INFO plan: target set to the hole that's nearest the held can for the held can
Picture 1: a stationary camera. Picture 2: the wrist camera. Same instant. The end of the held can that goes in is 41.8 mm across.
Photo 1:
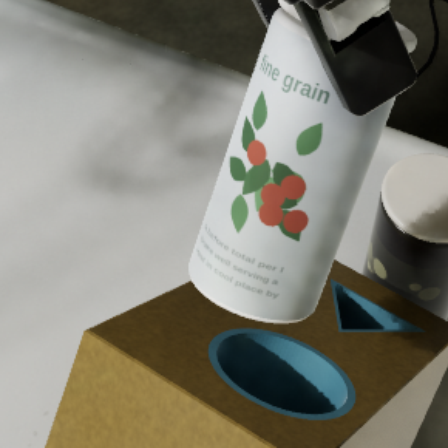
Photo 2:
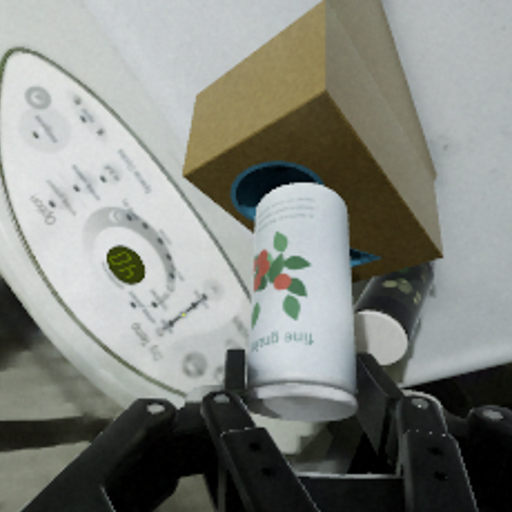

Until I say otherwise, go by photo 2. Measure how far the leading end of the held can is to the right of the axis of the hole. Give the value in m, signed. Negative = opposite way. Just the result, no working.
0.012
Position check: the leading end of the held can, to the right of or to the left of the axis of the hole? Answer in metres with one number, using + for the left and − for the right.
-0.012
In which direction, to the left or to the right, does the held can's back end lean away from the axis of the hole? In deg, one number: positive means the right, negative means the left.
0
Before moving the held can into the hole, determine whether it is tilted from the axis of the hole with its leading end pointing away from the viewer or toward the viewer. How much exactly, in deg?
0°
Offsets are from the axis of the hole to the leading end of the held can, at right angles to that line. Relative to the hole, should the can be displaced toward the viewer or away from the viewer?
Away from the viewer
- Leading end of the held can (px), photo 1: [250, 290]
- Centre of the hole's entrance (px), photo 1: [282, 371]
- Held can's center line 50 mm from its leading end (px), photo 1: [304, 145]
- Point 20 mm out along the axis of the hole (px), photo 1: [304, 317]
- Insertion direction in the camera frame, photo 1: [-0.34, 0.89, 0.30]
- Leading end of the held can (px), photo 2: [300, 212]
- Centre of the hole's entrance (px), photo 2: [277, 196]
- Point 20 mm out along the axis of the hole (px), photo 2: [275, 229]
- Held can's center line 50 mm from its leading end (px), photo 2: [299, 310]
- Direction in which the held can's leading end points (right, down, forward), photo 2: [0.08, -0.91, 0.41]
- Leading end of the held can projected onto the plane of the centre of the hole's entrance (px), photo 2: [302, 176]
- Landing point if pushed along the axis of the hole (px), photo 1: [228, 348]
